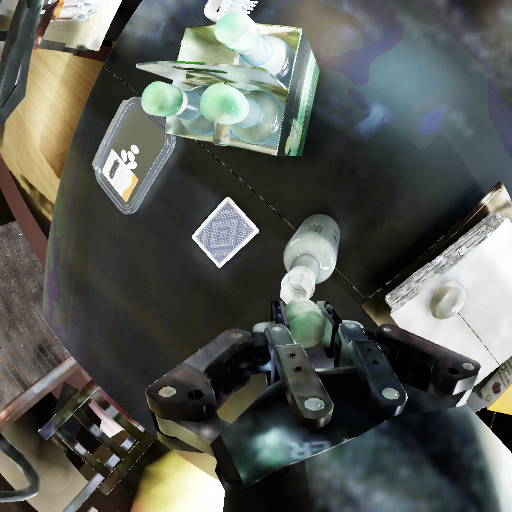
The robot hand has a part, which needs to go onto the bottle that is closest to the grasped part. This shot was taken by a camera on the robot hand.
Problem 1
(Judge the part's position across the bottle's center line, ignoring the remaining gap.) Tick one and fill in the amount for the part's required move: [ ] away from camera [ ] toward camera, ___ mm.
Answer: Toward camera, 6 mm
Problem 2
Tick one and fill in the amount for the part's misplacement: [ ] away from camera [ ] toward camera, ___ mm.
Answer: Away from camera, 6 mm
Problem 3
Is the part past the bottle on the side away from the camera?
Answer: Yes
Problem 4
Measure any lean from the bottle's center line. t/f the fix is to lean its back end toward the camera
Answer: false
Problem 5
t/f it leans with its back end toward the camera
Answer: true
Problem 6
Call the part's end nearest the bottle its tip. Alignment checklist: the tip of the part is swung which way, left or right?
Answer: left
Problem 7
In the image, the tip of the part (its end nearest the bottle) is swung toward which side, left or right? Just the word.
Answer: left
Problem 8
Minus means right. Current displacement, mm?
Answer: -9 mm
